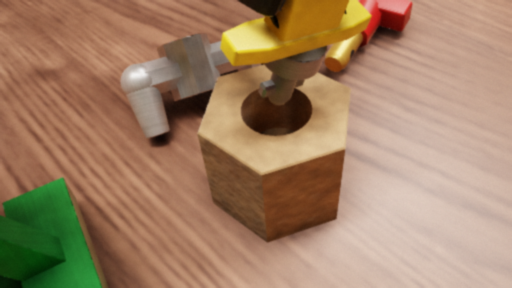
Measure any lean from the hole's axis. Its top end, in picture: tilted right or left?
right
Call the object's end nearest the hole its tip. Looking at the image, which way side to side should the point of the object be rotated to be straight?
Right
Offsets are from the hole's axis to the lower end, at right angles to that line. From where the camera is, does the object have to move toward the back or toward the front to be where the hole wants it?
front
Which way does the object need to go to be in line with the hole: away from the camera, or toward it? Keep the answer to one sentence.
It needs to go toward the camera.
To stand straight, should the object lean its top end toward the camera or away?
away
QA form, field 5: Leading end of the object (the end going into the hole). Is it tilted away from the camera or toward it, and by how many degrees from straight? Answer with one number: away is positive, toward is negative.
4.6°
